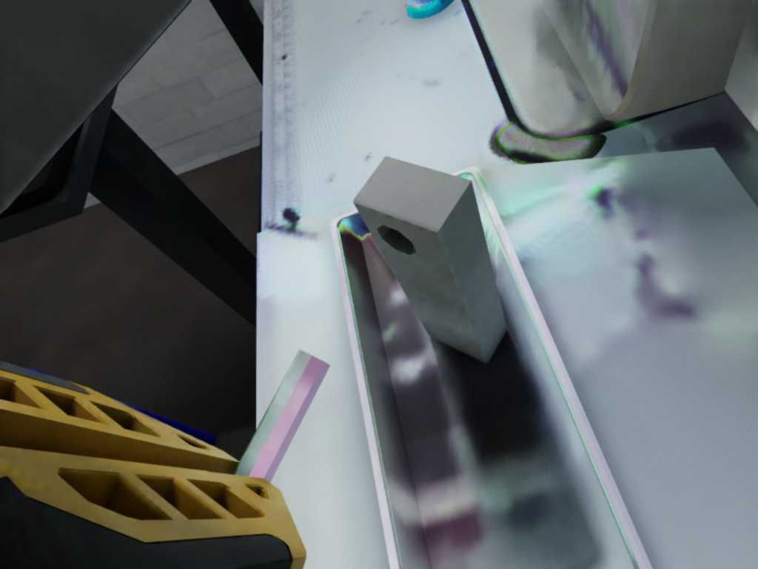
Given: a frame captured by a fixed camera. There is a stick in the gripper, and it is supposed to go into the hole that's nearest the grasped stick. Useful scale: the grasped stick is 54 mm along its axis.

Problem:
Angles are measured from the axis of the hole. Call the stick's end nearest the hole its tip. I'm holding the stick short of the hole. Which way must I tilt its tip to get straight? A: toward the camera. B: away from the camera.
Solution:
B
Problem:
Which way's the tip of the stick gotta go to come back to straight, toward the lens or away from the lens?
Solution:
Away
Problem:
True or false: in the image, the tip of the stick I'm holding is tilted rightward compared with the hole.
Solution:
False
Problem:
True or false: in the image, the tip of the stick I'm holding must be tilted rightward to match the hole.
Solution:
True
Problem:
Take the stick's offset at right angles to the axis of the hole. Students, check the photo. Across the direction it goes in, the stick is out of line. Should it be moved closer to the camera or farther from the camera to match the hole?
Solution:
Closer
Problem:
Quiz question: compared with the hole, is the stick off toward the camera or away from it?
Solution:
Away from it
